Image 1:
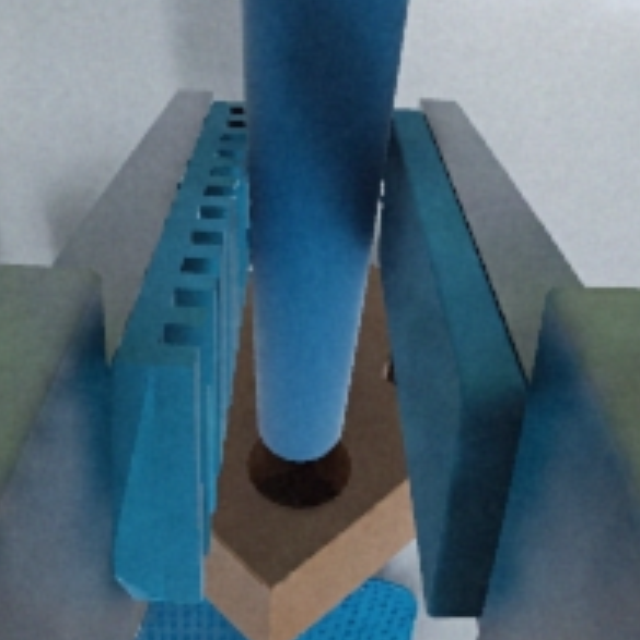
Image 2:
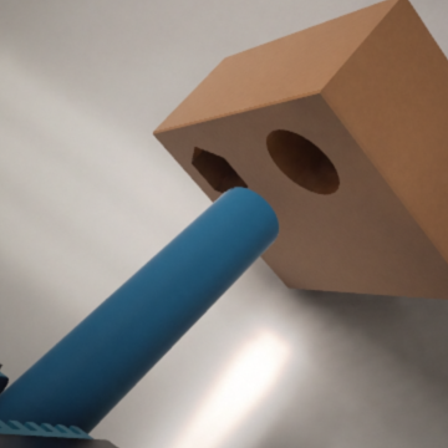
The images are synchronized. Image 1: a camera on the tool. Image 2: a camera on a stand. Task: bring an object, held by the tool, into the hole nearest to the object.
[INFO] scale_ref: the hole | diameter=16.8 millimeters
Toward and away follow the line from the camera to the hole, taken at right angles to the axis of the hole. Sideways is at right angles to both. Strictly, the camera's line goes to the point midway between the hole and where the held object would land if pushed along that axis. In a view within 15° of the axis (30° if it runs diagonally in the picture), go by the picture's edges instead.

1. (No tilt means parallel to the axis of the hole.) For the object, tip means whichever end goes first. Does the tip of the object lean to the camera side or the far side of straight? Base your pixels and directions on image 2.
It leans to the far side, by 14°.

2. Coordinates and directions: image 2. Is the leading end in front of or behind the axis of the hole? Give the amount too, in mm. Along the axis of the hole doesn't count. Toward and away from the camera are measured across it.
in front, 4.0 mm

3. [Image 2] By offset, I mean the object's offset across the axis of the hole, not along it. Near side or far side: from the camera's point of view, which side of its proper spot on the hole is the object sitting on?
Near side

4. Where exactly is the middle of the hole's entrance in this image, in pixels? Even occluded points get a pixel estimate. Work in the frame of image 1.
(299,465)

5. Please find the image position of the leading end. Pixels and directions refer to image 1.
(300,423)

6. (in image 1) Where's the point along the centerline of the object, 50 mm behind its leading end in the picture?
(311,234)

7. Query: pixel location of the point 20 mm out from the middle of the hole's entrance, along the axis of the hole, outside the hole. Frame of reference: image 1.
(304,388)

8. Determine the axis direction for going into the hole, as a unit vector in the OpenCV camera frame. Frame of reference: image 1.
[-0.04, 0.78, 0.62]

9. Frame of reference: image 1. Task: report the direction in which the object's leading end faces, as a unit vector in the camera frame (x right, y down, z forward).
[-0.02, 0.59, 0.81]

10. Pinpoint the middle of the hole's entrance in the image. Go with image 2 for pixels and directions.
(302,163)

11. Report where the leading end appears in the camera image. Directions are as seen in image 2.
(251,215)

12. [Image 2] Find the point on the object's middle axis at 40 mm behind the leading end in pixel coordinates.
(93,367)

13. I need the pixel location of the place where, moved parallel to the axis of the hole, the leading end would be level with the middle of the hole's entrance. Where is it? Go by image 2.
(304,151)

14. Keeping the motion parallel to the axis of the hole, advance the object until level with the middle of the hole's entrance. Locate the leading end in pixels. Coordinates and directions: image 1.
(295,485)
